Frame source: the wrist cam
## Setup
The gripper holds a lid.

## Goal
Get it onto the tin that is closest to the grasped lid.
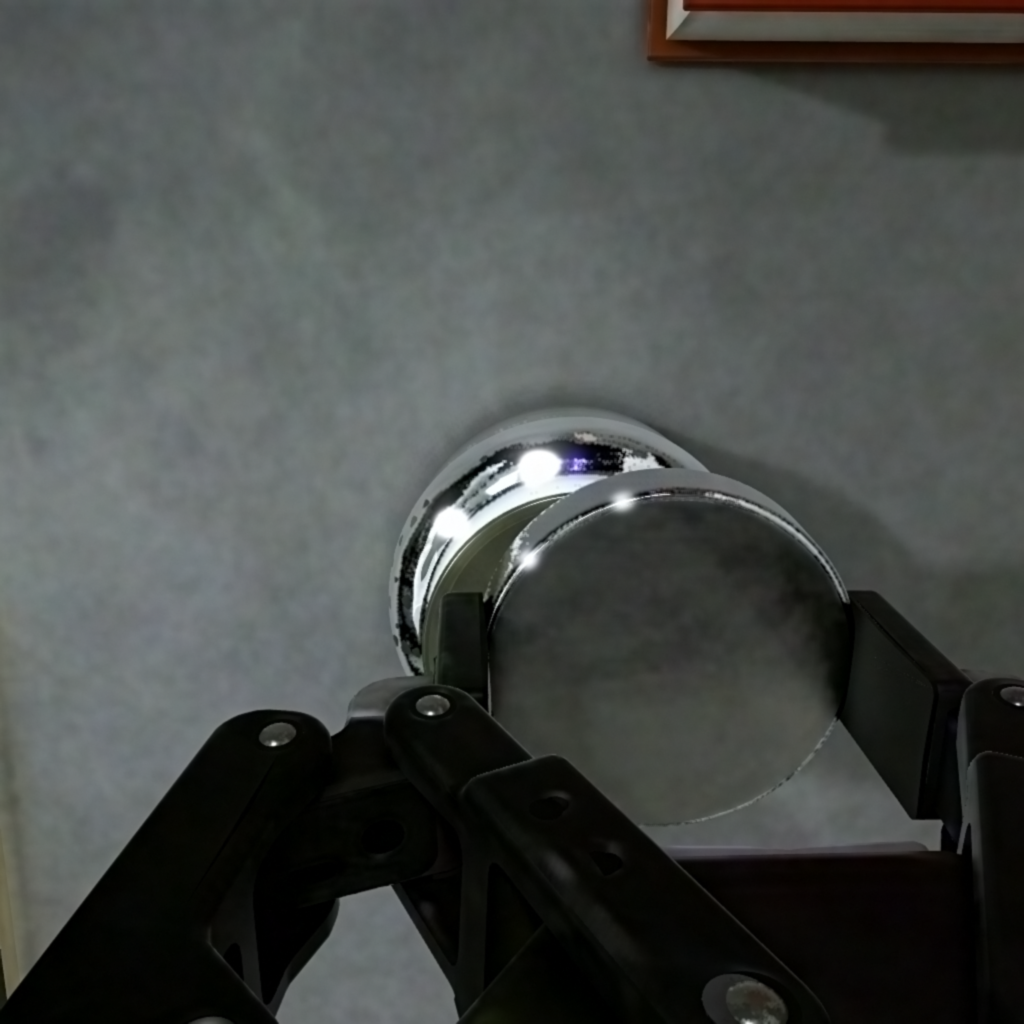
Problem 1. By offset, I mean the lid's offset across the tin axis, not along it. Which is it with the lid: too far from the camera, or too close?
Too close to the camera, 1.1 mm.
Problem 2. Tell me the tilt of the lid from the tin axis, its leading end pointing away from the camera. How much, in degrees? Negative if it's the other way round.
-6
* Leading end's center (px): (656, 637)
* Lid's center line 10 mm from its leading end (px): (666, 665)
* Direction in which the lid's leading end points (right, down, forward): [-0.03, -0.33, 0.94]
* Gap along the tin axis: 6.0 mm
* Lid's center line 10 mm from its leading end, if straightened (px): (665, 659)
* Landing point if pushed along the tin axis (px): (651, 626)
